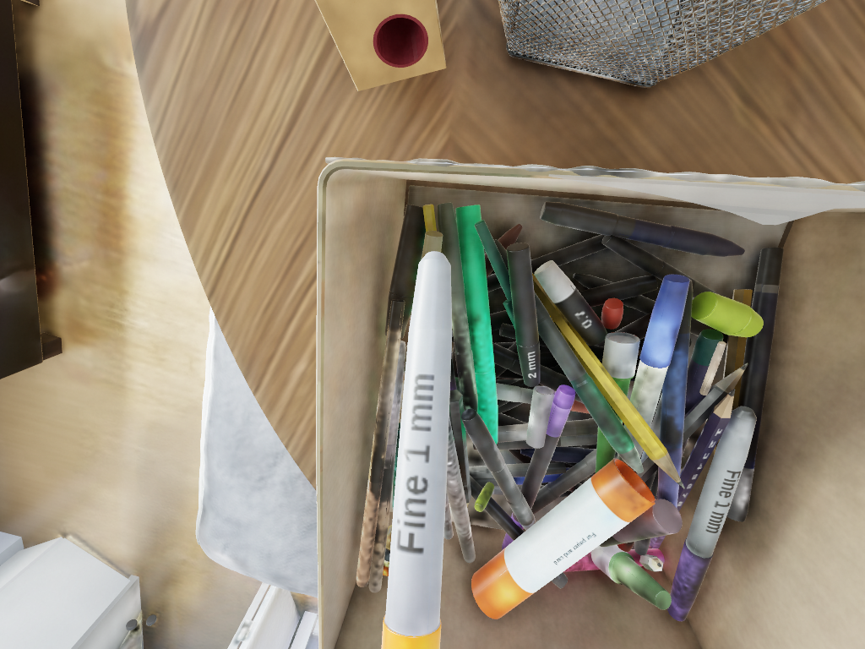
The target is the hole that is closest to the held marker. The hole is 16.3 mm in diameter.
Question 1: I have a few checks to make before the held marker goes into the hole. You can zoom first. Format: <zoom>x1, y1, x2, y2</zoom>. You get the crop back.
<zoom>150, 0, 690, 540</zoom>
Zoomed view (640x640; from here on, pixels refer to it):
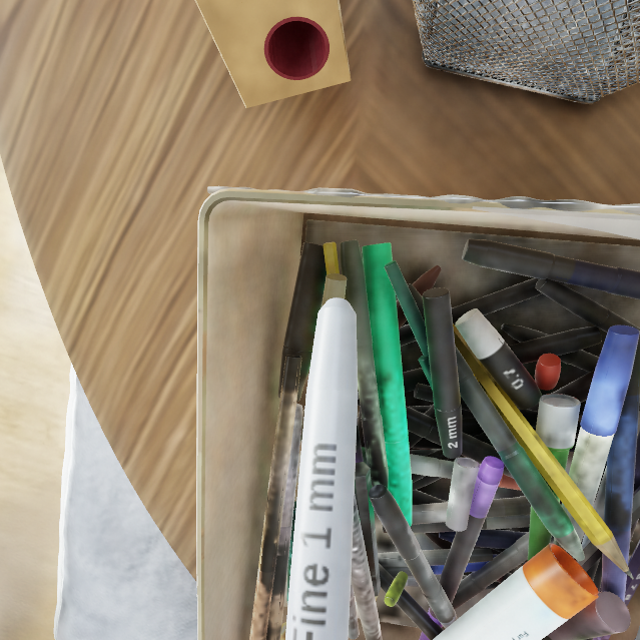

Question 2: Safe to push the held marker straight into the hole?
No. Tilt the held marker's back end 10 degrees right, pivoting on its leading end. Shift the held marker 2.8 mm left and 6.8 mm away from the camera. Then slide it straight in.
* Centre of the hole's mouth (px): x=297, y=50
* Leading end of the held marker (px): x=337, y=301
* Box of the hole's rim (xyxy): [268, 21, 325, 76]
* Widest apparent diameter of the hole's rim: 58 px
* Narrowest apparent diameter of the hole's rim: 56 px
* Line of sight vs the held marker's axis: 66 degrees
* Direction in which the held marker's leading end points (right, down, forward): [0.06, -0.97, 0.23]
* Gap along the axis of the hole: 79.9 mm
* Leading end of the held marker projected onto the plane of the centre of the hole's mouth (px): x=304, y=25
